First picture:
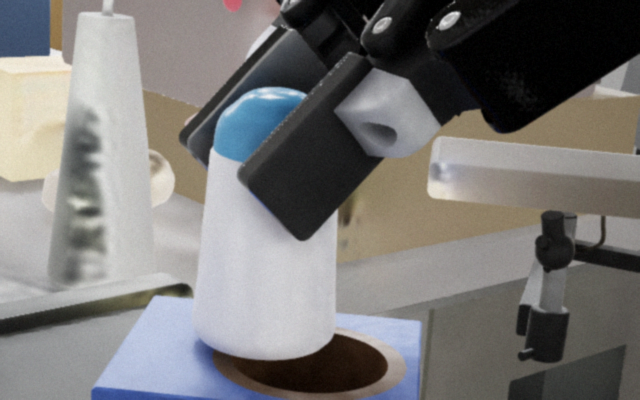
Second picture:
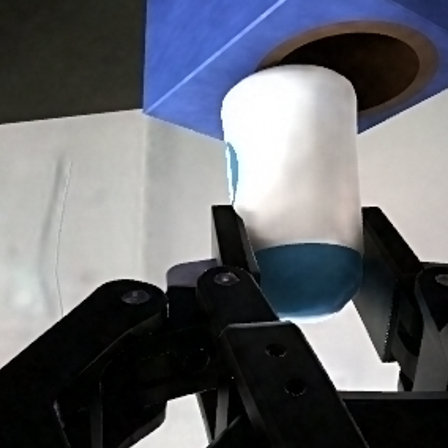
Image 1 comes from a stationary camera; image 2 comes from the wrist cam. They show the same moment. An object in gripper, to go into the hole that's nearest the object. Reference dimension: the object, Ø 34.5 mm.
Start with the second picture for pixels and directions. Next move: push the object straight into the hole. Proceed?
No. Shift the object 14.1 mm right and 2.8 mm toward the camera. Then push it straight in.
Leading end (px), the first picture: (262, 334)
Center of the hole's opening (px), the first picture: (309, 359)
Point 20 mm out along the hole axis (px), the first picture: (315, 278)
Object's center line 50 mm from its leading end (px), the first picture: (276, 132)
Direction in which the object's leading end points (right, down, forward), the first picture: [-0.08, 0.95, 0.29]
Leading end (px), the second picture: (286, 97)
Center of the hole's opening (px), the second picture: (342, 77)
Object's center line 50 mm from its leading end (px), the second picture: (301, 279)
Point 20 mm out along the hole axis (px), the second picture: (348, 147)
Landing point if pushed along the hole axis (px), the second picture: (286, 90)
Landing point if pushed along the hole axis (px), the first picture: (262, 342)
